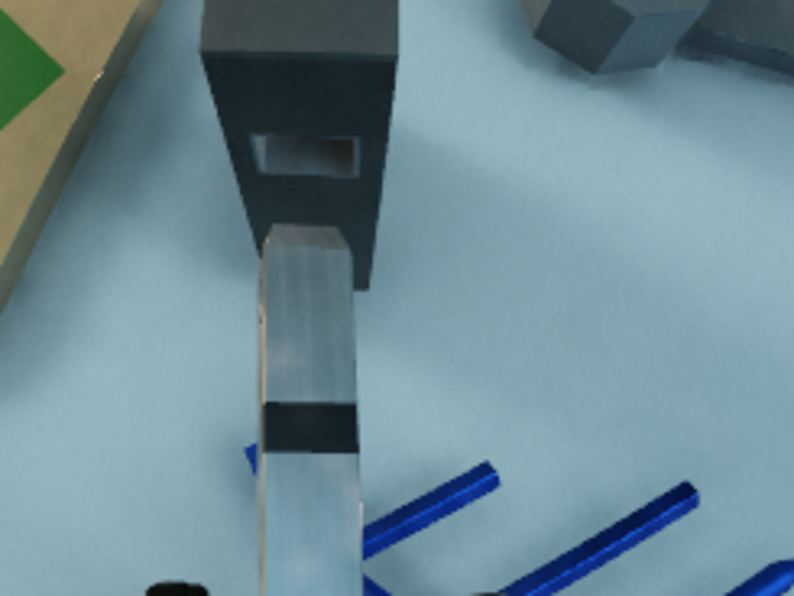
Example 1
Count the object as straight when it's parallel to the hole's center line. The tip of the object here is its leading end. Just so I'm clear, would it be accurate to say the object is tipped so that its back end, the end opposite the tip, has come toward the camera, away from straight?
Yes

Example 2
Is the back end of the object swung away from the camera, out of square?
No

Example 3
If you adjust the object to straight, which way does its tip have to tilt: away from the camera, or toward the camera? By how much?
Toward the camera, 11 degrees

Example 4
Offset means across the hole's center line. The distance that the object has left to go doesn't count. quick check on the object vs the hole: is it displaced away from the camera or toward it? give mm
away from the camera, 2.5 mm

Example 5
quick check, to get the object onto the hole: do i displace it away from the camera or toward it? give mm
toward the camera, 2.5 mm

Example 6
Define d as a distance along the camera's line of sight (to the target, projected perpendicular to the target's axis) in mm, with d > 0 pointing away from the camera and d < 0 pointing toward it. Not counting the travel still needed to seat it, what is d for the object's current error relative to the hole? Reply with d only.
2.5

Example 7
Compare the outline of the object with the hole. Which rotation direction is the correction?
Counterclockwise

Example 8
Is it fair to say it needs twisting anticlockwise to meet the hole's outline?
Yes

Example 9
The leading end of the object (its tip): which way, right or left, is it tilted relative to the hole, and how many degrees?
Left, 4°

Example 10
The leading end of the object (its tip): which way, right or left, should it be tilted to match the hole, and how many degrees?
Right, 4°

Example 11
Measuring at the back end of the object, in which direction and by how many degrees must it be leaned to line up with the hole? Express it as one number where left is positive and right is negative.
+4°
